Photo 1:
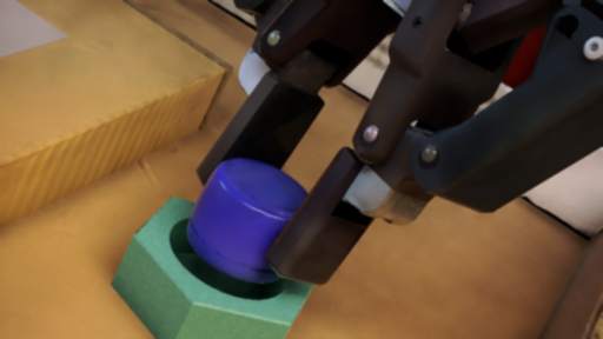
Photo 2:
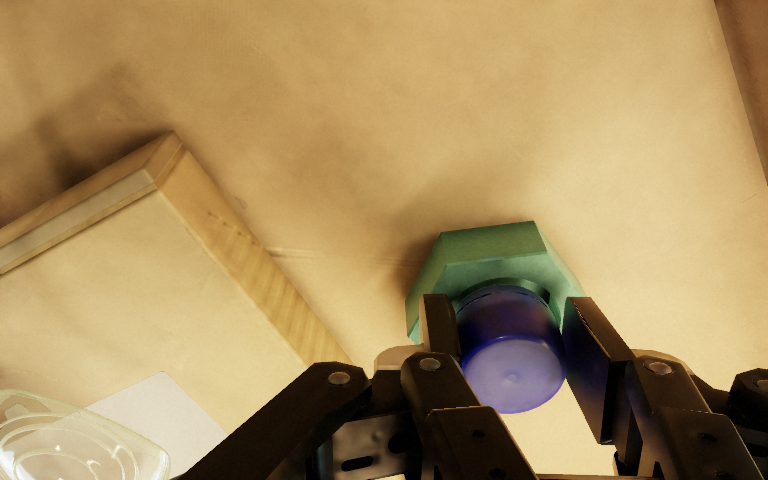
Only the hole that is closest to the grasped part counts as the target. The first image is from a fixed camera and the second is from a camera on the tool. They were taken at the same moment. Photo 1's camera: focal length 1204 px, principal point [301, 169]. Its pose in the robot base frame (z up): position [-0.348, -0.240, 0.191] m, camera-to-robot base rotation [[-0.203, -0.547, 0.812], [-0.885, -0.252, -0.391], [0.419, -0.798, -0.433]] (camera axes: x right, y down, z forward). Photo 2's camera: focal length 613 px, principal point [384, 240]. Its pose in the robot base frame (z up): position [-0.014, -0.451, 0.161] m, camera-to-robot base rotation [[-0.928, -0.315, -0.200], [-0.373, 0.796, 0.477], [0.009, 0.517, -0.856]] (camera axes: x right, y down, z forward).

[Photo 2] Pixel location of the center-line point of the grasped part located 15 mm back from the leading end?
[507, 360]

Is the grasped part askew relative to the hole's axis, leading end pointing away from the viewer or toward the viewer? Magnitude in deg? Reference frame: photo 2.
Away, 0.9°

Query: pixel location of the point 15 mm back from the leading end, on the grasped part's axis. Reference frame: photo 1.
[257, 206]

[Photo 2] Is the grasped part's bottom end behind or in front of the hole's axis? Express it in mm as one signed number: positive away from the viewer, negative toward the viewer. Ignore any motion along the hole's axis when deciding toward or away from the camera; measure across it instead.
-2.2

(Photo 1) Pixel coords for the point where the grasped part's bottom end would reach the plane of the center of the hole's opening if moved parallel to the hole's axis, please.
[233, 255]

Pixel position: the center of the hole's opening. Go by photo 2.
[500, 326]

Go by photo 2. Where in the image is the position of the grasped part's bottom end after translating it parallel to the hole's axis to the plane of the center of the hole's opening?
[498, 321]

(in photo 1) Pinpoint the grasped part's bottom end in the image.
[236, 249]

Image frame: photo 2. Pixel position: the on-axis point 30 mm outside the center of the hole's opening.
[521, 402]

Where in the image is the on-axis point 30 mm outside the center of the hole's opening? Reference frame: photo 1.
[273, 169]

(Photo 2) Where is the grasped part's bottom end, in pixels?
[499, 325]

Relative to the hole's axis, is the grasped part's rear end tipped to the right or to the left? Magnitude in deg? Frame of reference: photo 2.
Left, 1.1°

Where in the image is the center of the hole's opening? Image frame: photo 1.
[229, 257]

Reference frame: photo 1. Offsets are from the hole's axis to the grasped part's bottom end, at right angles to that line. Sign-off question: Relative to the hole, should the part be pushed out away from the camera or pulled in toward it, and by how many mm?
In toward the camera, 2.1 mm

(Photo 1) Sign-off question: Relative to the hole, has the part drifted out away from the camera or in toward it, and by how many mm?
Out away from the camera, 2.1 mm
